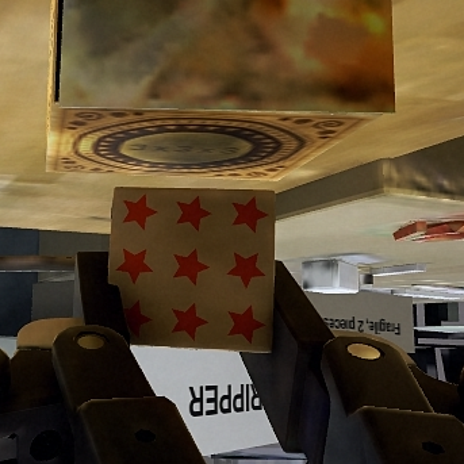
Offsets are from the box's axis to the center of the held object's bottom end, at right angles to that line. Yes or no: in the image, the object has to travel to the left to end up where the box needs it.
Yes
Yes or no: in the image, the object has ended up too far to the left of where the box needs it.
No
